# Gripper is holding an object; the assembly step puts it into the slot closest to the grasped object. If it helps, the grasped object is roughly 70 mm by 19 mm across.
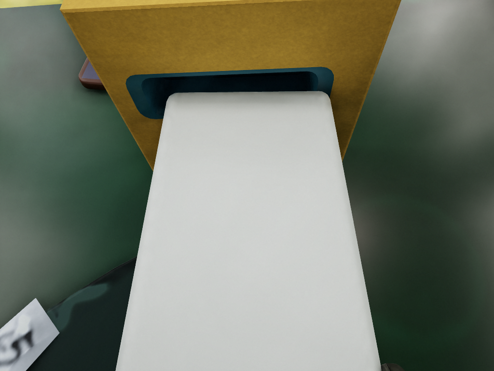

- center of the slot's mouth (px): [230, 95]
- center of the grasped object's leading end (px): [248, 103]
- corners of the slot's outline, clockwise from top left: [137, 78], [320, 70], [313, 110], [154, 116]
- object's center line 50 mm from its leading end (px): [248, 199]
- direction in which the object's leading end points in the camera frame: [0.00, -0.83, 0.55]
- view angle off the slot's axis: 47°
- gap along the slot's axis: 1.5 mm
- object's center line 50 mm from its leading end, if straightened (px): [249, 205]
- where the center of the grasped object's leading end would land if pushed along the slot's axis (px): [248, 101]

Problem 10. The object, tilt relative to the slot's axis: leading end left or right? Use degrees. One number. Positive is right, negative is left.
1

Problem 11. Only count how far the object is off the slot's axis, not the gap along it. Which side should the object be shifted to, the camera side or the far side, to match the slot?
The camera side, 3.4 mm.

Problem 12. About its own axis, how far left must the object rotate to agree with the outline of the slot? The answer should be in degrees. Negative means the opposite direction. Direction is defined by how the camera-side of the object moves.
2

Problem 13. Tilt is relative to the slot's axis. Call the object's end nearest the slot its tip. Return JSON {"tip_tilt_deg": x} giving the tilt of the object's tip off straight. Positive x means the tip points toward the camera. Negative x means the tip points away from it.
{"tip_tilt_deg": -5}
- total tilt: 5°
